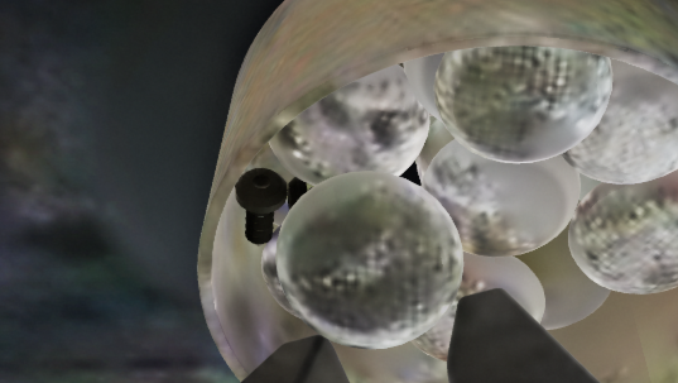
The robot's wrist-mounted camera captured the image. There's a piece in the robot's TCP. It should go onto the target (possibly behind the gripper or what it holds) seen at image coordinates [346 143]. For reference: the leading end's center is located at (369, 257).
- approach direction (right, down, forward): [0.02, -0.65, 0.76]
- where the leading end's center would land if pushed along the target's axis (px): (368, 148)
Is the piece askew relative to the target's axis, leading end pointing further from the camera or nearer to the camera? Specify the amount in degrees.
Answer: 21° further
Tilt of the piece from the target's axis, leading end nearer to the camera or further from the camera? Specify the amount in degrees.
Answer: 21° further
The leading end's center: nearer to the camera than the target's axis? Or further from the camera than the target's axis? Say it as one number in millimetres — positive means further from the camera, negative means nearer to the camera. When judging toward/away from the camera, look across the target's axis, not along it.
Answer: +0.6
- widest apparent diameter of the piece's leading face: 187 px
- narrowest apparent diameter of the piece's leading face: 174 px
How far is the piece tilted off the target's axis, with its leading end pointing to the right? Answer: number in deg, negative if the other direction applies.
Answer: +5
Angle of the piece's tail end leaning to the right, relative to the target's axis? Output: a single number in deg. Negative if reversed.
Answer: -5
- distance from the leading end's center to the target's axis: 2.2 mm
